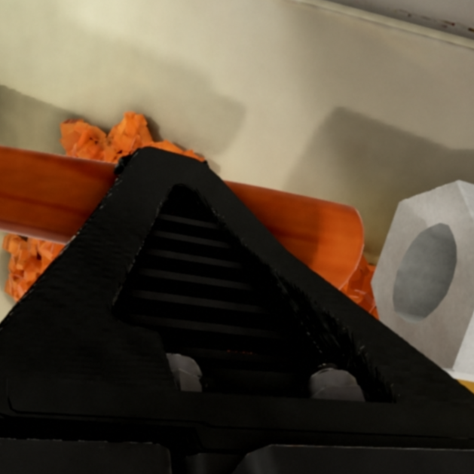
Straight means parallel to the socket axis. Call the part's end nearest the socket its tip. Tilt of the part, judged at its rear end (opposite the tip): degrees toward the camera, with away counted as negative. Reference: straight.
6°

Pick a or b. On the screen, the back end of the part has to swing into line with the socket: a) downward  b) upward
b

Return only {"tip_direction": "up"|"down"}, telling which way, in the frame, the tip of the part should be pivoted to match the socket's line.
{"tip_direction": "down"}

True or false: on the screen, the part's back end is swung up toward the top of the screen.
False

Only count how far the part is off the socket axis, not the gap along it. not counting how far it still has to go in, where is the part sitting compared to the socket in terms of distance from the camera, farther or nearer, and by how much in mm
farther, 1 mm
